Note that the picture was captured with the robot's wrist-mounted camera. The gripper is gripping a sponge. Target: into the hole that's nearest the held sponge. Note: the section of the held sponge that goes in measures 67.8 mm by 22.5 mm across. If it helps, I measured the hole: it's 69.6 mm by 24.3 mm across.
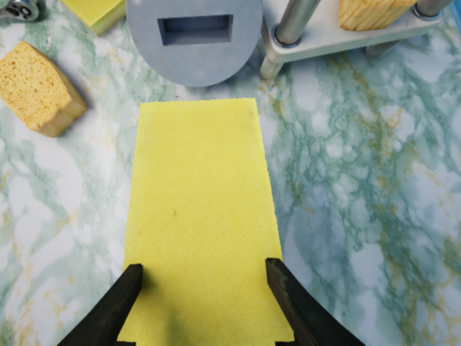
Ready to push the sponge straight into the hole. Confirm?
Not yet. Tilt the sponge's rear end 15° towards the camera, pivoting on its leading end. Then guide it straight in.
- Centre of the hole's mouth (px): (196, 30)
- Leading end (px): (199, 109)
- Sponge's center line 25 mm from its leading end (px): (200, 146)
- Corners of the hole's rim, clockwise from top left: (156, 18), (233, 14), (231, 42), (163, 46)
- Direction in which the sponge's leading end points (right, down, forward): [-0.05, -0.94, 0.34]
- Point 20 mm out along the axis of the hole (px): (196, 41)
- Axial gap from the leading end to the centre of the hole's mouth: 10.9 cm
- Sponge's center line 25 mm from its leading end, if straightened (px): (200, 140)
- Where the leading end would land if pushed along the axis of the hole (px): (195, 30)
